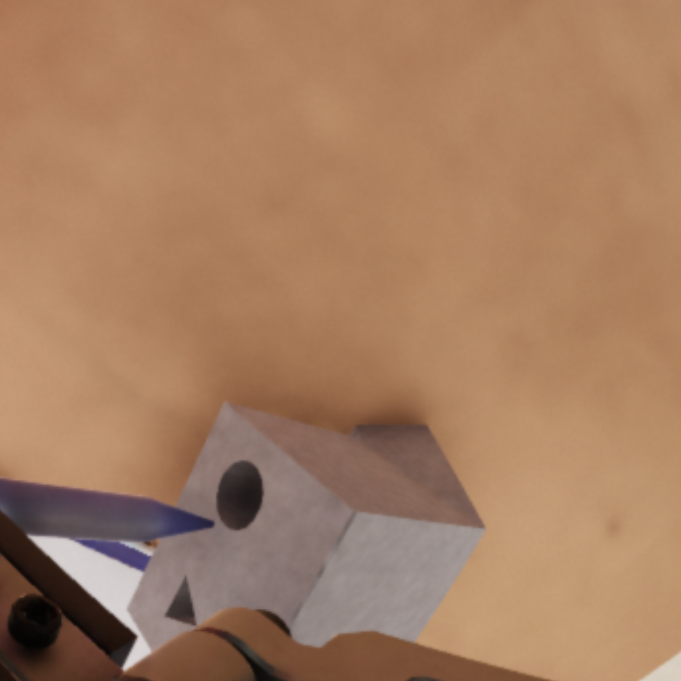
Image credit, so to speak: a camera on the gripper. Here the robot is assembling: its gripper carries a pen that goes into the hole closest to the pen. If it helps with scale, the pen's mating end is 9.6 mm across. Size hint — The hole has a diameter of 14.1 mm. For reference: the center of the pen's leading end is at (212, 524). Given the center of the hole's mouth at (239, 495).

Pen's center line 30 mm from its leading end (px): (76, 513)
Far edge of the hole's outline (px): (217, 492)
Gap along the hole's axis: 1.1 mm
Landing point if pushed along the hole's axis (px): (216, 524)

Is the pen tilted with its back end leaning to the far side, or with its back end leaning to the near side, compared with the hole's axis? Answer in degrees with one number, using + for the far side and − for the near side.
5

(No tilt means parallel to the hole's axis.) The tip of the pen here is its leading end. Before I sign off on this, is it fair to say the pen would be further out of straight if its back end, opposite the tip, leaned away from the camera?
Yes

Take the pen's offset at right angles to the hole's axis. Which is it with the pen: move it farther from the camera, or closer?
Move it closer to the camera, 5.9 mm.

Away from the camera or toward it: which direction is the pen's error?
Away from the camera.

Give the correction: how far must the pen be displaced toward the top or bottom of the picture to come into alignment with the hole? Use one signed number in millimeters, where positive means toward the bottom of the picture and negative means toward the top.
-6.6 mm

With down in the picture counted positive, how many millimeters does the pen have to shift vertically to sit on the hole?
-6.6 mm

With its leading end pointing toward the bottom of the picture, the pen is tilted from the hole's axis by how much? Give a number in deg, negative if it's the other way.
-3

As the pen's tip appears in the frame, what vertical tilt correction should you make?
Tip tilted down
